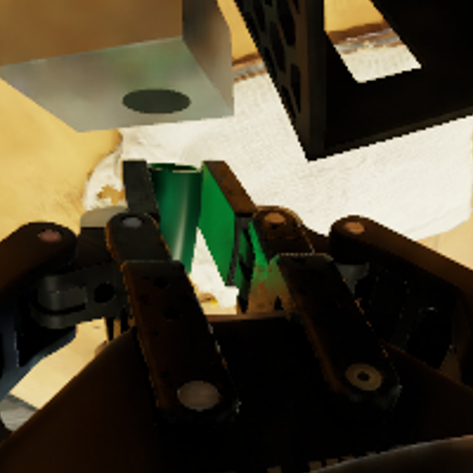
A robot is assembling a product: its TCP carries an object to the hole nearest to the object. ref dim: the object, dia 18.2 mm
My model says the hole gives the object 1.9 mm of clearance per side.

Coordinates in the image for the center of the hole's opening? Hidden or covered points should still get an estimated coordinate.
(156, 102)

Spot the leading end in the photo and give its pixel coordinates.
(173, 167)

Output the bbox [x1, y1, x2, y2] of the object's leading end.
[144, 162, 203, 171]

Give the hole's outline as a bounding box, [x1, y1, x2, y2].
[122, 88, 190, 114]

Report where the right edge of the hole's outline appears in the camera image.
(190, 102)

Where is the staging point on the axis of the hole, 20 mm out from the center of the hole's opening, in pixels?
(155, 162)

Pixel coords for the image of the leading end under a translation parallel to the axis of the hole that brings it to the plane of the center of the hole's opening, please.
(174, 96)

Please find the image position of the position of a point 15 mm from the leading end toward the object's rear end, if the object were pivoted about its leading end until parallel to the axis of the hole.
(172, 216)

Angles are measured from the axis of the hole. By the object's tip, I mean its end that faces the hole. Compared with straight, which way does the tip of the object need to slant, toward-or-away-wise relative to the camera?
Away from the camera

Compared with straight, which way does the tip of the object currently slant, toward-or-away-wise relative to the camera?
Toward the camera

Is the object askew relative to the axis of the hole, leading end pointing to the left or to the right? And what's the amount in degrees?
3° right

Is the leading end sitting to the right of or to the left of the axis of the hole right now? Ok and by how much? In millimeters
5.7 mm right

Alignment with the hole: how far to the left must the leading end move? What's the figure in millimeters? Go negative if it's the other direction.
5.7
